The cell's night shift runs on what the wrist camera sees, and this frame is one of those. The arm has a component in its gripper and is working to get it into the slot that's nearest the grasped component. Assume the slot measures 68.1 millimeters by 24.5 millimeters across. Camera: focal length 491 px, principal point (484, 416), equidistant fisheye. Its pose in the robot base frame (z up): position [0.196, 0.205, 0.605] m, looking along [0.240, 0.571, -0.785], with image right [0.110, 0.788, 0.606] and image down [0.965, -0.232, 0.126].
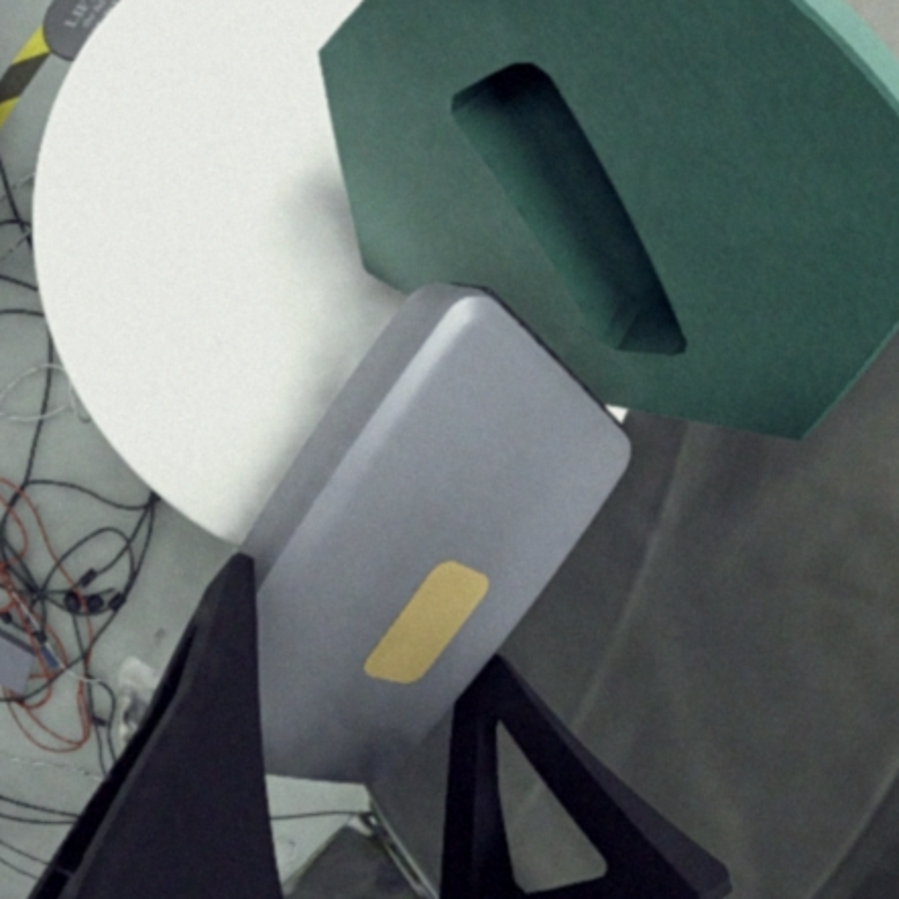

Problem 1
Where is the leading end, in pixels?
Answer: (551, 362)

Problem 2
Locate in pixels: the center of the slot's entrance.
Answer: (580, 231)

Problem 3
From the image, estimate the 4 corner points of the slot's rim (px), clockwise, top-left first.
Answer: (441, 102), (534, 52), (692, 357), (603, 349)

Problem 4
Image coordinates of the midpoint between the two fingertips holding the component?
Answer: (372, 628)

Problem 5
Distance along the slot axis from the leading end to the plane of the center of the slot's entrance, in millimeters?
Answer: 16.4 mm

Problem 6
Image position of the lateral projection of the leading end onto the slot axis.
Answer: (537, 286)

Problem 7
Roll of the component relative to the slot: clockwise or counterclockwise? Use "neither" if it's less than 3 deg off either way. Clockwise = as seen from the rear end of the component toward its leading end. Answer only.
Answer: neither

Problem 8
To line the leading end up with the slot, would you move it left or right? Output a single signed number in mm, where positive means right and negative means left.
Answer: -10.5

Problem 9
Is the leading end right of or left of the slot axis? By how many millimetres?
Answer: right, 10.5 mm

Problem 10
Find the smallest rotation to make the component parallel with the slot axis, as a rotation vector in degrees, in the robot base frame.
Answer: [-9, -7, -8]

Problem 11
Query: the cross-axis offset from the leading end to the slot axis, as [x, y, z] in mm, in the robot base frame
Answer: [-16.0, -12.5, 11.2]

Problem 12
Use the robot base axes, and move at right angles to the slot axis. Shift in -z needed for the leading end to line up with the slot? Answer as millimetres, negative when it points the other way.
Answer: -11.2

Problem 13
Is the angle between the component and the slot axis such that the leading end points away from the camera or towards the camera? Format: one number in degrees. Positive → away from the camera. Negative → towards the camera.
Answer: -14

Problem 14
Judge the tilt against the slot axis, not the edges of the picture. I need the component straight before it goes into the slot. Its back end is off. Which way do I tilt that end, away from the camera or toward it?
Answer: Toward the camera.

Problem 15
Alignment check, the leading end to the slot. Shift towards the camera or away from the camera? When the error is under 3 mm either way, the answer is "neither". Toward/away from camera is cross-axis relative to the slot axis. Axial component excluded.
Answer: towards

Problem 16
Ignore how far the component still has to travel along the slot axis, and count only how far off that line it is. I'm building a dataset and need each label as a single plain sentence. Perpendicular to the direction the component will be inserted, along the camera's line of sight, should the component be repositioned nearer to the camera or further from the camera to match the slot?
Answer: It should be repositioned nearer to the camera.
